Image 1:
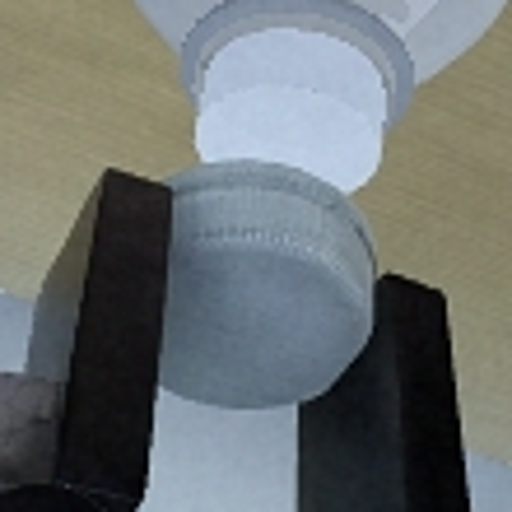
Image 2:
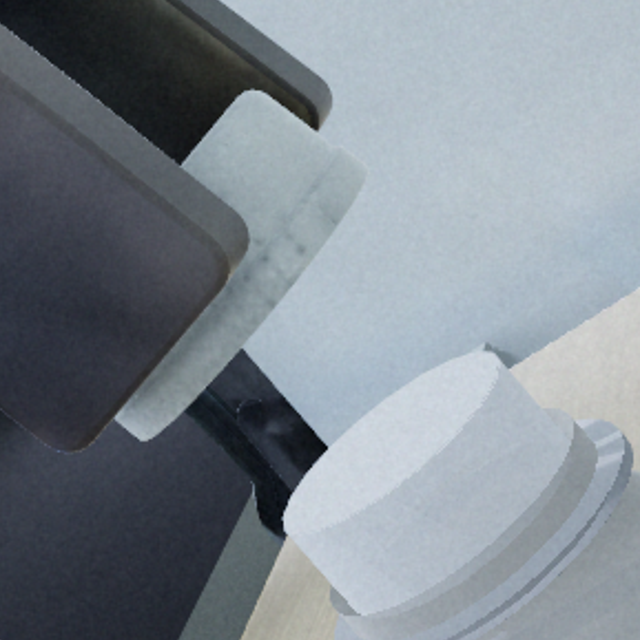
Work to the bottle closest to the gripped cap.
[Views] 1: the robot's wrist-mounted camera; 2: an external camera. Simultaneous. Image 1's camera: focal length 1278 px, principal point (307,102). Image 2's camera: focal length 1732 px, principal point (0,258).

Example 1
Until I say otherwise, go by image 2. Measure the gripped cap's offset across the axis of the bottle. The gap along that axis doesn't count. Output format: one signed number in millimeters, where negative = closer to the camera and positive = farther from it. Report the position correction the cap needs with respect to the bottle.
3
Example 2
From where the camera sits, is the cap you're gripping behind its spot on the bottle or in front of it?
In front
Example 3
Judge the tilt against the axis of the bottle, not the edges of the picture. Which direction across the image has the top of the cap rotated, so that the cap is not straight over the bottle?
Left
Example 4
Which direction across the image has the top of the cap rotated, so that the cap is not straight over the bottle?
Left
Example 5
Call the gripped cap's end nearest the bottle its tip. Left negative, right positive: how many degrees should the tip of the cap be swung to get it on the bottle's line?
-10°
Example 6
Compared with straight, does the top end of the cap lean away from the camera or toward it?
away
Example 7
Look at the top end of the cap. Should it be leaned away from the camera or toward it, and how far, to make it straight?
Toward the camera, 4 degrees
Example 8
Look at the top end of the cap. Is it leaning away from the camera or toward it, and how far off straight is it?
Away from the camera, 4 degrees
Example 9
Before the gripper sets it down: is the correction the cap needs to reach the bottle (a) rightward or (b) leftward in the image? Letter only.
a
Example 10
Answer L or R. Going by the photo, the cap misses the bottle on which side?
L
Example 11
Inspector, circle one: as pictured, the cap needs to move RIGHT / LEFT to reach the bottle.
Right
